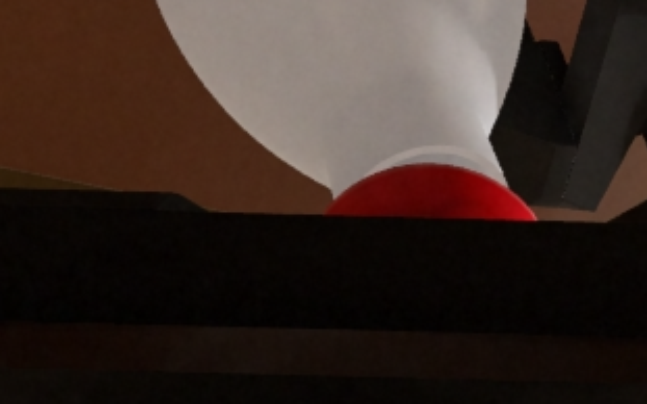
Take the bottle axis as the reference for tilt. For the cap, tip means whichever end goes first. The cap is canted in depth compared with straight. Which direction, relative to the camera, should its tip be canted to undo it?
Toward the camera
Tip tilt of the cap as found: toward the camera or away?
As found, the tip is tilted 14° away from the camera.
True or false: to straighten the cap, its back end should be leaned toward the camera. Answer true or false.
false
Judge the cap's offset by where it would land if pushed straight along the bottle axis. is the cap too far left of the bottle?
yes
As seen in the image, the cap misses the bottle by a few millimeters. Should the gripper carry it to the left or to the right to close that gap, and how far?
To the right, 2.2 mm
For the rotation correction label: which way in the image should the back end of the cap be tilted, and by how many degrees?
Right, 9°
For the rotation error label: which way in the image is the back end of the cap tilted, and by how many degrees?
Left, 9°
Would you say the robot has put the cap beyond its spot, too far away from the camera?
No
